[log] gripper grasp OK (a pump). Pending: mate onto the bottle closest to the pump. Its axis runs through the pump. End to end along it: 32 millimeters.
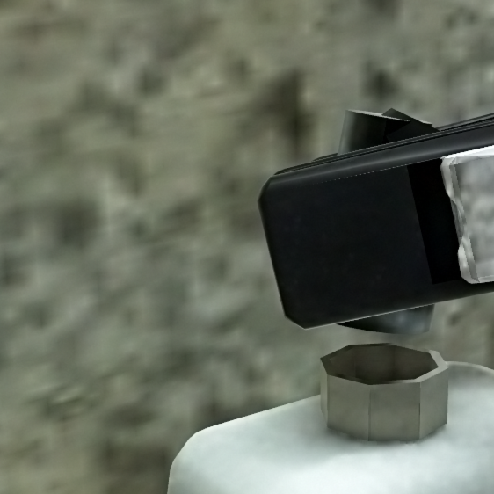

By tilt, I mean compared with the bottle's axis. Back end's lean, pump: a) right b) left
a

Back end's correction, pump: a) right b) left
b

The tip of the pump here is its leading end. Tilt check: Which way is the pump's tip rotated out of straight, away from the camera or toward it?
The tip is rotated 10° toward the camera.

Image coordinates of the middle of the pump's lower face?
(353, 316)

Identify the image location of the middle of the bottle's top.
(383, 362)

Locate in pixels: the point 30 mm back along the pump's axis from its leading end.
(387, 118)

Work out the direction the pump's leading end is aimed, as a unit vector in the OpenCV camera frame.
[-0.14, 0.97, 0.21]

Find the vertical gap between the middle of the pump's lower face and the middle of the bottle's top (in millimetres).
7.6 mm

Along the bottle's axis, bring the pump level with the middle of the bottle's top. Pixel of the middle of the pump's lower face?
(353, 363)

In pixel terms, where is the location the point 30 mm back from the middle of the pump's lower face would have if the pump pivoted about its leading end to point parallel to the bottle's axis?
(353, 119)
